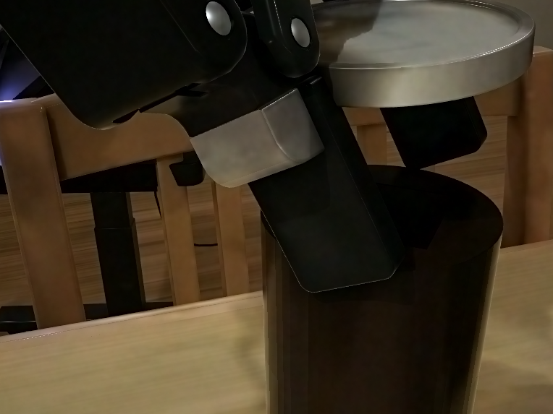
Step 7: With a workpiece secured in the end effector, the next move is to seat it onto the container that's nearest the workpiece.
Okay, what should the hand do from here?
Swing the workpiece's top 4 degrees to the right and 3 degrees further from the camera, pivoting on its leading end. Move the workpiece 0.8 mm to the right. Then slide it straight on.
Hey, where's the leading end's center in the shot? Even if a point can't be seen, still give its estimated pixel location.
(385, 59)
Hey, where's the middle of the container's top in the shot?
(380, 209)
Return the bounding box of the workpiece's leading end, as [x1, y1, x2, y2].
[248, 25, 531, 108]
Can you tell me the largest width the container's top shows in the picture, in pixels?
245 px
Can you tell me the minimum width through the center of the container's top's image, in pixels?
106 px
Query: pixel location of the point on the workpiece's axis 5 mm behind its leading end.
(385, 34)
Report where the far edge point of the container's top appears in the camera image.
(382, 164)
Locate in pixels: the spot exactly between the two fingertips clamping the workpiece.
(412, 220)
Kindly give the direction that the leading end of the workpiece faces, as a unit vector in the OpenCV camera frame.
[0.07, 0.85, 0.52]
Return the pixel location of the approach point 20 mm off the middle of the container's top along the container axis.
(385, 124)
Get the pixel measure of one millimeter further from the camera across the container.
1.9
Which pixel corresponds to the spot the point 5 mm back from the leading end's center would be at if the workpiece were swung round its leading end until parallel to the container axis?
(387, 34)
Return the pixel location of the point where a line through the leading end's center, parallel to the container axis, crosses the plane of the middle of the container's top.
(376, 209)
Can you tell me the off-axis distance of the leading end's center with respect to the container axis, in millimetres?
0.8 mm
